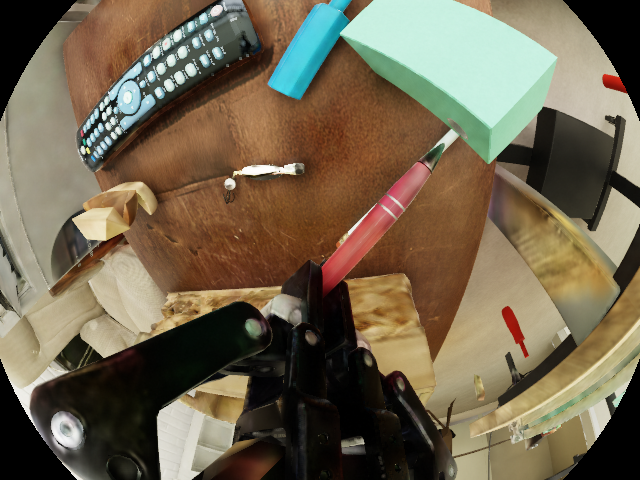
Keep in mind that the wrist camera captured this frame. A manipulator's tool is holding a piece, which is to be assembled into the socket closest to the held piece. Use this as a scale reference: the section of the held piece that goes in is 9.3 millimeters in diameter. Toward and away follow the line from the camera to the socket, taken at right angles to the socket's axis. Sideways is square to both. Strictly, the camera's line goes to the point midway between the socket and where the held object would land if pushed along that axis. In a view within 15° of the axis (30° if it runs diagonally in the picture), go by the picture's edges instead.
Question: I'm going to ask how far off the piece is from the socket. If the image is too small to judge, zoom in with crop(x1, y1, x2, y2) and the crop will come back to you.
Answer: crop(380, 100, 490, 210)
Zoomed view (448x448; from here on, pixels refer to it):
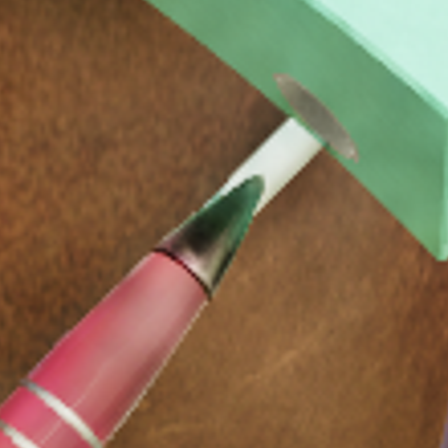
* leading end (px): (265, 172)
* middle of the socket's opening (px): (316, 116)
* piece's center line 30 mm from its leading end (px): (104, 366)
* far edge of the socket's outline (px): (308, 123)
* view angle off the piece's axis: 63.6°
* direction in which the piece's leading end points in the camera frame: [0.64, -0.74, -0.20]
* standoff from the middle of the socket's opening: 10 mm
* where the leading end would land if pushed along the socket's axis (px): (325, 112)
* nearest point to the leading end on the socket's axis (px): (257, 173)
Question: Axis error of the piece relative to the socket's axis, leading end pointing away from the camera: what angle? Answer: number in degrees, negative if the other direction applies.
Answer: 17.6
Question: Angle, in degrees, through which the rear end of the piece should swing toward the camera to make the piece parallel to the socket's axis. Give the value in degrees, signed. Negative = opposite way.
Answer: -17.6
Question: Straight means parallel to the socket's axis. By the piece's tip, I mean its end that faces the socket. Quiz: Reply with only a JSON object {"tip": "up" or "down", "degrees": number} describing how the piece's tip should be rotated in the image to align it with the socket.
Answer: {"tip": "down", "degrees": 5.5}
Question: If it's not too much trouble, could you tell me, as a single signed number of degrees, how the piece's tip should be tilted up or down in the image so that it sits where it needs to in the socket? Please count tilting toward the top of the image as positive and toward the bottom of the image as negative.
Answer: -5.5°
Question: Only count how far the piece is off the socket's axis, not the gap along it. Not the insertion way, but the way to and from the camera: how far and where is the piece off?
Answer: 5 mm too close to the camera
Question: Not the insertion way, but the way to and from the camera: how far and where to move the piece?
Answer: 5 mm farther from the camera
